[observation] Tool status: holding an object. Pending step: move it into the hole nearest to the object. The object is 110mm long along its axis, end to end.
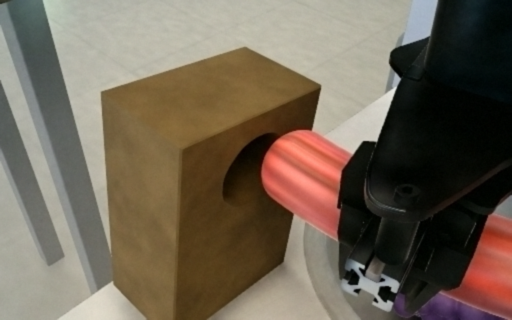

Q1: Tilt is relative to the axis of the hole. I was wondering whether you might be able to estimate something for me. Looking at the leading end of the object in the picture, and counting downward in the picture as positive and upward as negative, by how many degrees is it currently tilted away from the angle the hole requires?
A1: +9°
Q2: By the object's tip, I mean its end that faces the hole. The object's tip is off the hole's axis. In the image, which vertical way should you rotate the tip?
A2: Up
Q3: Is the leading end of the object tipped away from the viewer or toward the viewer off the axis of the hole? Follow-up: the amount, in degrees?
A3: 9° toward
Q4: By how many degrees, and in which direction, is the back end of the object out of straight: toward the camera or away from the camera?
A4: 9°, away from the camera
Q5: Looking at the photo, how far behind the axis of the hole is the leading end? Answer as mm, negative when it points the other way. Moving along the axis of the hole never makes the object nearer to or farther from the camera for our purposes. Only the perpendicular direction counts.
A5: -8.1
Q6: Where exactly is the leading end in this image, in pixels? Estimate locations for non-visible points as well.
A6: (267, 157)
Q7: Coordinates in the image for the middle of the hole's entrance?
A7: (253, 170)
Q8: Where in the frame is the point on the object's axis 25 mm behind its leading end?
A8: (335, 186)
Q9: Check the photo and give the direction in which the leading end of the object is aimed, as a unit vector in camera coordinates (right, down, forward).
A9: [-0.86, -0.37, 0.36]
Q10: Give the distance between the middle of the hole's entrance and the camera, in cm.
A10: 18.2 cm
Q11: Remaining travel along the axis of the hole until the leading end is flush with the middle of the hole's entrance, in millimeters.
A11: 6.3 mm
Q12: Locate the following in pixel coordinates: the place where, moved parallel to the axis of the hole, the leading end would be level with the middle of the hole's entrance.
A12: (253, 148)
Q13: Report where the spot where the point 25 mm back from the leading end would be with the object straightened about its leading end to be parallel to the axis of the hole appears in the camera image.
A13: (326, 195)
